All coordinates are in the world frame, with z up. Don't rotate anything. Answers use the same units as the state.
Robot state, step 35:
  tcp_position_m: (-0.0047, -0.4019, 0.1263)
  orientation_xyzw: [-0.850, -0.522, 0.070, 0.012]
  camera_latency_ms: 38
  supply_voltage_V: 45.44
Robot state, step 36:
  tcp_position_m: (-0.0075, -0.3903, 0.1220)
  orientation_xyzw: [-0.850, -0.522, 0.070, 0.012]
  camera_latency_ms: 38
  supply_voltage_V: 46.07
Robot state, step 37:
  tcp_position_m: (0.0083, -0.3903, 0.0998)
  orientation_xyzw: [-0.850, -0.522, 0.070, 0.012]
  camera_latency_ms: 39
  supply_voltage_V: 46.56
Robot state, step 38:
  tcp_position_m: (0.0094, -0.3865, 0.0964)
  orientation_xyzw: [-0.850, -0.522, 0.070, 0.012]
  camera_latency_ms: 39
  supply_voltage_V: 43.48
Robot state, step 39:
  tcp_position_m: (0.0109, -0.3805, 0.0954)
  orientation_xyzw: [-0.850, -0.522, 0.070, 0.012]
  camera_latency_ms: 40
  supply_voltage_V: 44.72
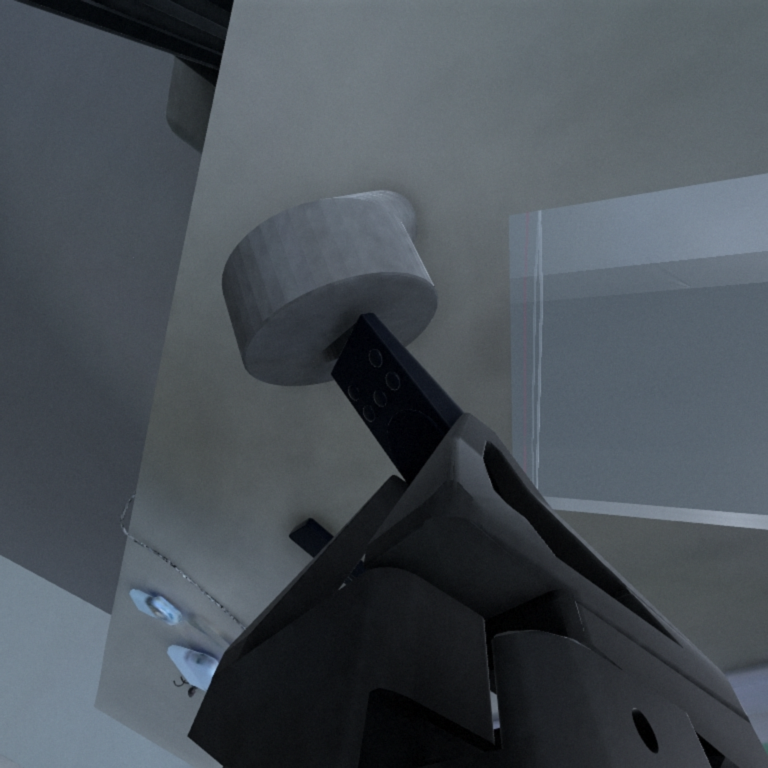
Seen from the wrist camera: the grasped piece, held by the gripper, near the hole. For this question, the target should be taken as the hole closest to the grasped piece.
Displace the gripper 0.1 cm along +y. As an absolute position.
(0.0109, -0.3795, 0.0954)

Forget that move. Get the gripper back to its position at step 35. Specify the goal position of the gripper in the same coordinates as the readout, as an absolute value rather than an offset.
(-0.0047, -0.4019, 0.1263)
